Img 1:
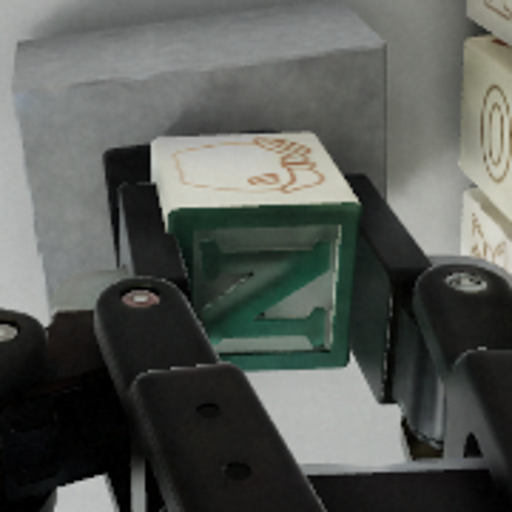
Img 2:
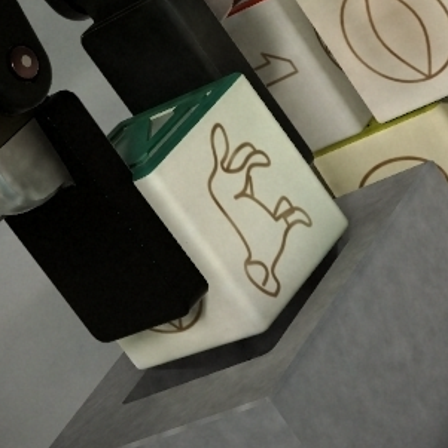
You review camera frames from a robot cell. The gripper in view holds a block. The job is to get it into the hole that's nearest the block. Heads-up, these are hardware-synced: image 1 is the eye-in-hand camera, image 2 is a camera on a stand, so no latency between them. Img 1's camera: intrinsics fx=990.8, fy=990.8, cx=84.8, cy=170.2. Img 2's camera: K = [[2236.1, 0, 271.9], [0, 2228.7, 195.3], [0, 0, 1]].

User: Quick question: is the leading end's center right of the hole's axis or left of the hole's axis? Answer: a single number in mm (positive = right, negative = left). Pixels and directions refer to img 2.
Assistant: 3.2
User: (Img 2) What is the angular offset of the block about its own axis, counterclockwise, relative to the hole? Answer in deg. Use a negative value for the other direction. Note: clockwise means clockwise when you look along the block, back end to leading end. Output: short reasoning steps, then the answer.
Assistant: Across its leading end, its midline runs from [200, 354] to [288, 245]
Matched to the hole, that would run from [206, 352] to [282, 247]
So it's rolled about 5° clockwise
=> -5
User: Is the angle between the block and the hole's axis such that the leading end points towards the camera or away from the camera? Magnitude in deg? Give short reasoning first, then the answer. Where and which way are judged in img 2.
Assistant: Leading end at [245, 298]
30 mm back along its center line: [137, 147]
If it were straight, that would be at [138, 147]
The difference has a component of 0.1 px towards the camera
At about 1.39 px/mm, that's 0.1 / 1.39 = 0.1 mm
Its back end leans asin(0.1 / 30) = 0° that way
=> 0°
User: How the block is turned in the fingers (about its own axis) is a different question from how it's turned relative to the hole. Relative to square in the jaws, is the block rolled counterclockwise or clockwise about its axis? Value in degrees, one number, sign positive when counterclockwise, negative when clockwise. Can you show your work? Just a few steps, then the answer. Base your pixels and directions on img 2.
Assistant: Across its leading end, its midline runs from [200, 354] to [288, 245]
Square in the fingers, that would run from [200, 354] to [288, 245]
So it's rolled about 0°
=> 0
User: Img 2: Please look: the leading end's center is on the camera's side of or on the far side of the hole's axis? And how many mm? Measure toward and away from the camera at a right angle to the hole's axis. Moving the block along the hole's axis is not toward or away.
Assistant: far side, 5.6 mm
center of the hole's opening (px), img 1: [197, 218]
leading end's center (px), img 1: [231, 208]
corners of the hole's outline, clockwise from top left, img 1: [101, 149], [278, 126], [286, 283], [121, 304]
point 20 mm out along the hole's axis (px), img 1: [213, 273]
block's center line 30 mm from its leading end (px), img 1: [262, 293]
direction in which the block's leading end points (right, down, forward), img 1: [-0.03, -0.40, 0.92]
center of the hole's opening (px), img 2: [236, 320]
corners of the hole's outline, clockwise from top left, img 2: [205, 292], [352, 235], [271, 352], [119, 406]
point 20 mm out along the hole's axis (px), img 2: [164, 219]
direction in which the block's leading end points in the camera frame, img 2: [0.55, 0.79, 0.27]
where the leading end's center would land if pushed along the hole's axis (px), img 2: [246, 300]
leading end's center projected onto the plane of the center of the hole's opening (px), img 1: [230, 207]
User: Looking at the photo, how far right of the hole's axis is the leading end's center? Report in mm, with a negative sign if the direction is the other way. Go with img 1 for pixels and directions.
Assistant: 6.5
